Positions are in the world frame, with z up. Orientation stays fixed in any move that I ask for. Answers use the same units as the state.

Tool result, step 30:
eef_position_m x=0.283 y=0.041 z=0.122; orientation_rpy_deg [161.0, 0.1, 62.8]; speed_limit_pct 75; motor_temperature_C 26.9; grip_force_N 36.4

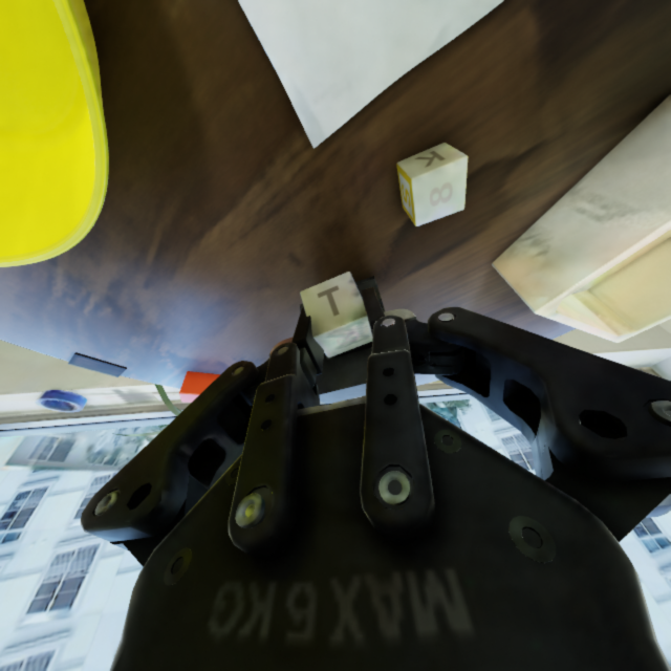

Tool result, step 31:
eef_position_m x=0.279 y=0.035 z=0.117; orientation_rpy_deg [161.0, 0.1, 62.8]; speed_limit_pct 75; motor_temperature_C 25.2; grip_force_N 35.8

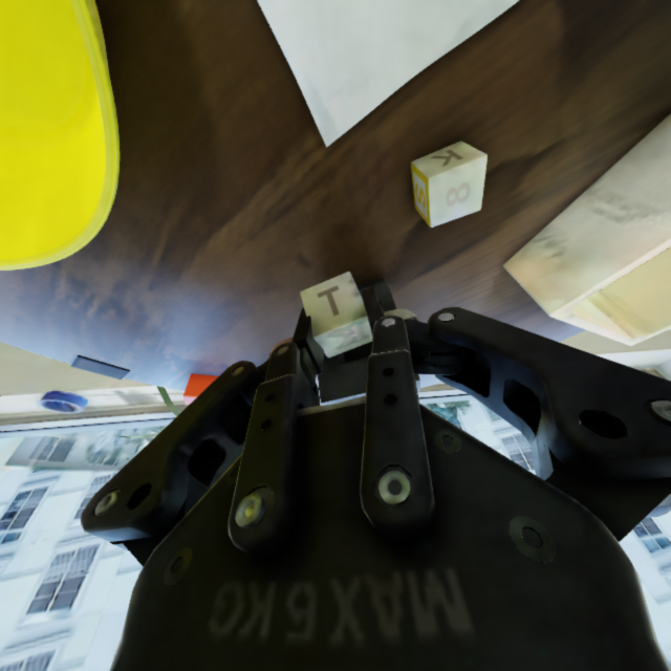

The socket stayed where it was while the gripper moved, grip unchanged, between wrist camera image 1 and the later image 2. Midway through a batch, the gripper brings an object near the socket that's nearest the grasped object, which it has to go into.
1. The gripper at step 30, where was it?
x=0.283 y=0.041 z=0.122
